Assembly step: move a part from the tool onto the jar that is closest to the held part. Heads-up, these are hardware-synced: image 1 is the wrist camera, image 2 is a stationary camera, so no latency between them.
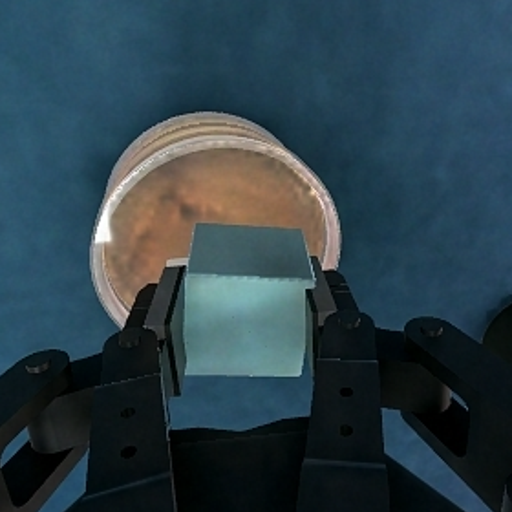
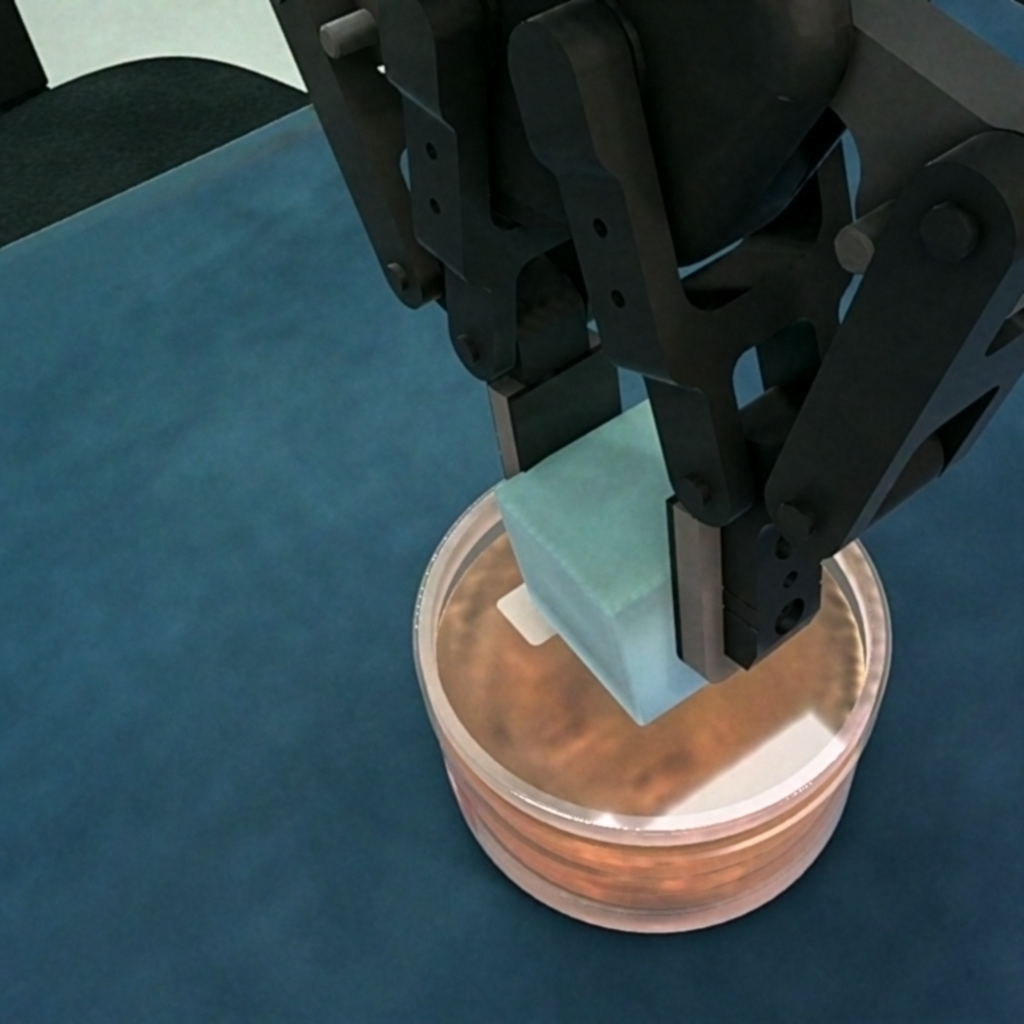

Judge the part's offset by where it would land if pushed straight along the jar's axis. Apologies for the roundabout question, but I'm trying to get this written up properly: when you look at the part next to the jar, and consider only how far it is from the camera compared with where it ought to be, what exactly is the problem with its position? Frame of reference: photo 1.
It's too far from the camera
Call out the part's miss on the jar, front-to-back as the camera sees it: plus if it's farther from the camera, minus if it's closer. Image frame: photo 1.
+2.1 mm
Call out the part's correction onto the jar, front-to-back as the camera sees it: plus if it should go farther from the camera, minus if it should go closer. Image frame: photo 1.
-2.1 mm
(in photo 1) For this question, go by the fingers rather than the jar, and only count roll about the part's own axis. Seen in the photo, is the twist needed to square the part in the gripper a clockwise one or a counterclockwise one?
It's a counterclockwise twist.
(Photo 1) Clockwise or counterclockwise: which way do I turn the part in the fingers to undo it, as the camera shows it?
counterclockwise
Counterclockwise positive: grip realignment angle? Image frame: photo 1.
+8°
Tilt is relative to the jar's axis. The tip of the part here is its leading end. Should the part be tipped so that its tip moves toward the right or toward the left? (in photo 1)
Its tip should move toward the left.
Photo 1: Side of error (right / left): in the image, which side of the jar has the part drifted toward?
Right
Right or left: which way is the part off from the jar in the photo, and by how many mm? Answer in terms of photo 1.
Right, 5.7 mm
